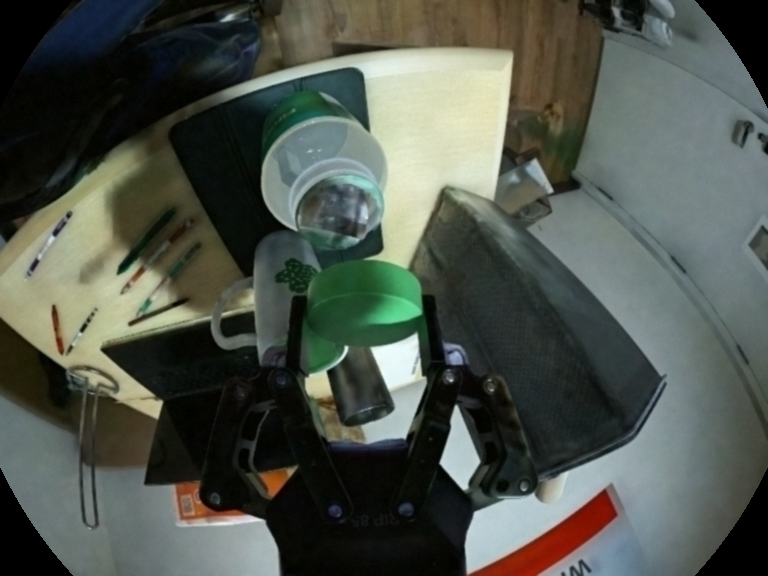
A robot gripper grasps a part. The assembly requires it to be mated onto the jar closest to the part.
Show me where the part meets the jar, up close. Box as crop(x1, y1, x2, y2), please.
crop(200, 100, 490, 390)
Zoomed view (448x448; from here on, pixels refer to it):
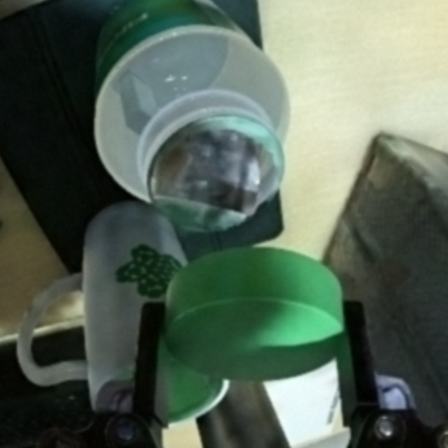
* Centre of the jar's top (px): (218, 179)
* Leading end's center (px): (254, 301)
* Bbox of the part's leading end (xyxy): [167, 245, 341, 341]
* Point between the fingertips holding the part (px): (255, 301)
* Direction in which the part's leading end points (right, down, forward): [-0.04, -0.83, 0.55]
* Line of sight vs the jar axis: 37°
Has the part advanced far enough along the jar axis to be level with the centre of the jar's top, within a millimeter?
No
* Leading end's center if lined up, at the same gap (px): (242, 235)
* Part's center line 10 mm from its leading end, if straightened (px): (263, 323)
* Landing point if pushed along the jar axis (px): (231, 244)
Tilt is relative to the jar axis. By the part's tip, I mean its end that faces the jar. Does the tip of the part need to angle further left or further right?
Further left
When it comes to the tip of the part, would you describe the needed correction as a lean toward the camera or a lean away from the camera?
Away
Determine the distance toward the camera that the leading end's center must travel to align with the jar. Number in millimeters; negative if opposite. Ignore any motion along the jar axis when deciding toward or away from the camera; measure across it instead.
31.7
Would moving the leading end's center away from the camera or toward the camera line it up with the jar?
Toward
